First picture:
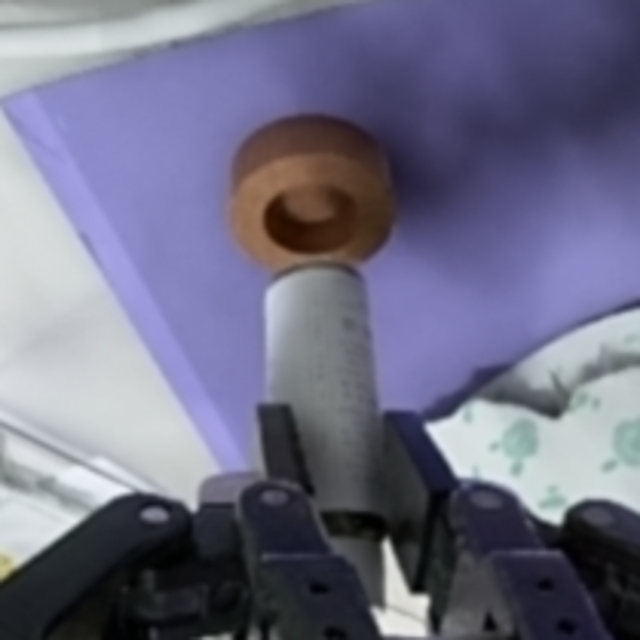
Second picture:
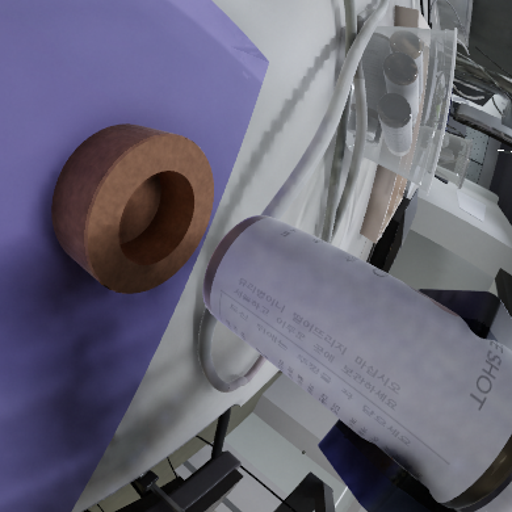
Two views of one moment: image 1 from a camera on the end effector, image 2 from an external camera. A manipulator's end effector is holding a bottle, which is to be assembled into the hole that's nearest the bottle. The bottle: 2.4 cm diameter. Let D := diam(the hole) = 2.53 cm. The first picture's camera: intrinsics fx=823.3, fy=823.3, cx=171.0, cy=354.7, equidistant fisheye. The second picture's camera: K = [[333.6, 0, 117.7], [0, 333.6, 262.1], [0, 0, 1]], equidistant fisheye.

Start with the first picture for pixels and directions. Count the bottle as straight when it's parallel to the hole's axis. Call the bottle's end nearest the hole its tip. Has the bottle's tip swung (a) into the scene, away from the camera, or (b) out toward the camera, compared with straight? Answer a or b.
b

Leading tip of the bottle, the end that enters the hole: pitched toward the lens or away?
Toward the lens

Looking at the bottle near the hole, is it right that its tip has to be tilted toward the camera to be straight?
No

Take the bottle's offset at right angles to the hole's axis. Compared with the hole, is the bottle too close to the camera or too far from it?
Too close
